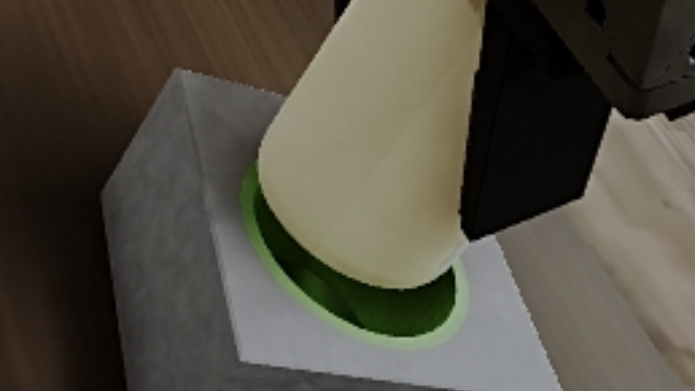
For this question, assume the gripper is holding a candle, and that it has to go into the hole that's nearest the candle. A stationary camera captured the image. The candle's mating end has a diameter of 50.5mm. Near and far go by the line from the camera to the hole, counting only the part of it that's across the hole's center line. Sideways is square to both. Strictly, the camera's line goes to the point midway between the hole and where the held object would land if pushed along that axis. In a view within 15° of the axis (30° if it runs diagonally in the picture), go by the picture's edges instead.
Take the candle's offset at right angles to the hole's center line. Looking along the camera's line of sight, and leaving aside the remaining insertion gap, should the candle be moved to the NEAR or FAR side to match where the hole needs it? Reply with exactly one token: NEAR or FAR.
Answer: NEAR
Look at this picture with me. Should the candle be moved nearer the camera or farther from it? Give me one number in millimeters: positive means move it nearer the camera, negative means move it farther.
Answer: +7.4 mm
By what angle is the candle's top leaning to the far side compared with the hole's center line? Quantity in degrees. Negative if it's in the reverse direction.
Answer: -1
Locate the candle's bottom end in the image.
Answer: (353, 204)
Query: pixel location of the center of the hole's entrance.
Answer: (357, 240)
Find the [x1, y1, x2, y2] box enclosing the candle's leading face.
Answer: [255, 125, 446, 292]
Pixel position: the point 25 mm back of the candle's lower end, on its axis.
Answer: (410, 127)
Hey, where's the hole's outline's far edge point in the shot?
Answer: (395, 190)
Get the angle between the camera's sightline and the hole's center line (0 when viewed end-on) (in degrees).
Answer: 54
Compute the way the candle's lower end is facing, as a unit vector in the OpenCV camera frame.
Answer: [-0.48, 0.71, 0.52]
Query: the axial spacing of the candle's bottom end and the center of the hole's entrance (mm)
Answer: 1.8
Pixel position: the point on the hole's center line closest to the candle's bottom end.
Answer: (362, 235)
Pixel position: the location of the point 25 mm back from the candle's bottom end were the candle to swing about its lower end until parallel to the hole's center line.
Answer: (411, 127)
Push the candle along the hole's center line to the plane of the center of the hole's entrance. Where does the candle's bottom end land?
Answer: (349, 209)
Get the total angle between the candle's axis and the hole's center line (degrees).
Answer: 1
